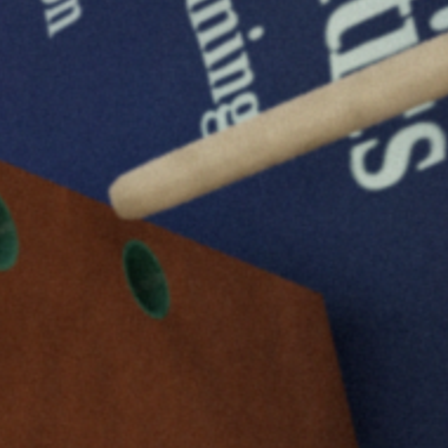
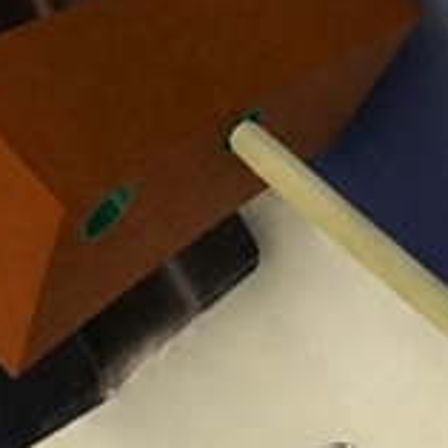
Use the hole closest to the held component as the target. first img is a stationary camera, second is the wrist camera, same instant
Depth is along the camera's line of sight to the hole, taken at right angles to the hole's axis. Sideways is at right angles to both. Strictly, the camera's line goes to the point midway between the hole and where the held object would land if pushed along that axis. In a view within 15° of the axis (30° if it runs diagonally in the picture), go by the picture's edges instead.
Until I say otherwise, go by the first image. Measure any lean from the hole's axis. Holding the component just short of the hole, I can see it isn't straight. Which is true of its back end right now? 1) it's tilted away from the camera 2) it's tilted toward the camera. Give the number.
1

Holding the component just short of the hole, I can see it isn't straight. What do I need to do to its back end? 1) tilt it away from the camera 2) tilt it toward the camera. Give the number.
2

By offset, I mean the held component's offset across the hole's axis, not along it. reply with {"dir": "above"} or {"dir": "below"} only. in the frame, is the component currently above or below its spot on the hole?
{"dir": "above"}

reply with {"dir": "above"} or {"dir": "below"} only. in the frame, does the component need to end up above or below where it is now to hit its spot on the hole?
{"dir": "below"}

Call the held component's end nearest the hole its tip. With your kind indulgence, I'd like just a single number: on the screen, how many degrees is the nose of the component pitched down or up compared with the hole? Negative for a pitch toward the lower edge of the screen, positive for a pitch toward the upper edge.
+2°

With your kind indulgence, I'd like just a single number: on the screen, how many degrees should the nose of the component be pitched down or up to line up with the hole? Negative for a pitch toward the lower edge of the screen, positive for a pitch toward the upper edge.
-2°

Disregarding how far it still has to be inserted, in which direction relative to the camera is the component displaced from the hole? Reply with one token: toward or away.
toward

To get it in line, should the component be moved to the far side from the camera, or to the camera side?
To the far side from the camera, 3.8 mm.

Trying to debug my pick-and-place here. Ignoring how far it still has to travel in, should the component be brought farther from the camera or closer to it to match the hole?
Farther
